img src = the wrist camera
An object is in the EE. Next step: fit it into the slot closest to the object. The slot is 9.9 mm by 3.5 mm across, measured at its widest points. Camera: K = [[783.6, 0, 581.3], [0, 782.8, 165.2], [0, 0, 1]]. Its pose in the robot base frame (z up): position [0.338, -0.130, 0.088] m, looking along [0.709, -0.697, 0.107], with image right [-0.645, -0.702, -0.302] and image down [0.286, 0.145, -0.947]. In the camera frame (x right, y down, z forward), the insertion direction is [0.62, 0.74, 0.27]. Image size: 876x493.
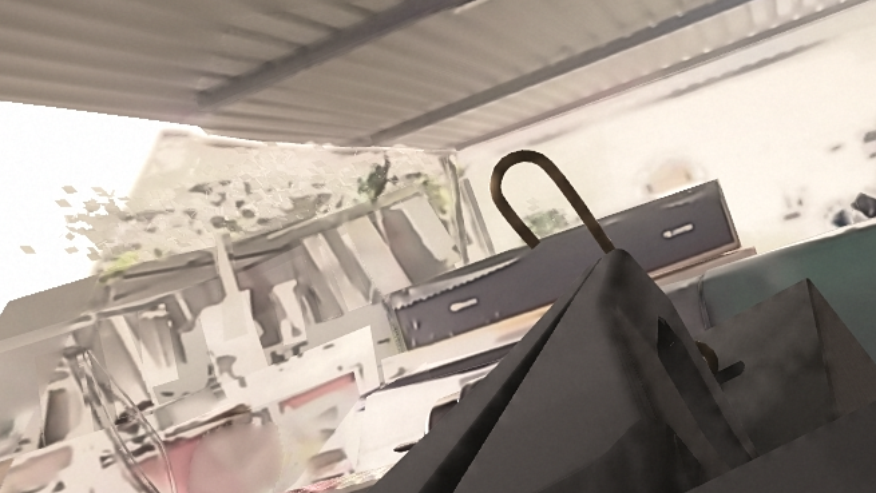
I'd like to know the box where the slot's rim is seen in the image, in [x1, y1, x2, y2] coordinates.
[695, 360, 744, 394]
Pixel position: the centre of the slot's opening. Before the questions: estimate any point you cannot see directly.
(719, 377)
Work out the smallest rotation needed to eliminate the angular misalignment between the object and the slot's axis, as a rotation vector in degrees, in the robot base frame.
[-9, -5, 3]
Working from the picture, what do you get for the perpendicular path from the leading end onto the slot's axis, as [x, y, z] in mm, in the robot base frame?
[-1.4, -1.4, 0.8]
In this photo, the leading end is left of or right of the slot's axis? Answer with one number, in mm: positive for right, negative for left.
-2
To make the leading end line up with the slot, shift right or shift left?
right
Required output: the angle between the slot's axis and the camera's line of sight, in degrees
57°
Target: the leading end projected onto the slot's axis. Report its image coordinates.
(718, 376)
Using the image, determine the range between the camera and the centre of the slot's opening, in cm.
13.7 cm
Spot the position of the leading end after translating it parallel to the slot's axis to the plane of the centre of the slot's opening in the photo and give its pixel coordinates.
(710, 386)
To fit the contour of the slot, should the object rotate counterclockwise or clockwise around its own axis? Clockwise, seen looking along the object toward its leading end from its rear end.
clockwise
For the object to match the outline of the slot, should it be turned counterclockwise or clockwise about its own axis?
clockwise
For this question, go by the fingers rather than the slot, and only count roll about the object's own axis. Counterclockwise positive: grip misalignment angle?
+13°
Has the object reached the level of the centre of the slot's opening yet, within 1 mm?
yes
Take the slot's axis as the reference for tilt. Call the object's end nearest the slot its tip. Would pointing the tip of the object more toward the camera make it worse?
Yes
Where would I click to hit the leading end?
(708, 384)
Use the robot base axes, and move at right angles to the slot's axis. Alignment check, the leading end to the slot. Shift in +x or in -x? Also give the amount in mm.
-x, 1 mm
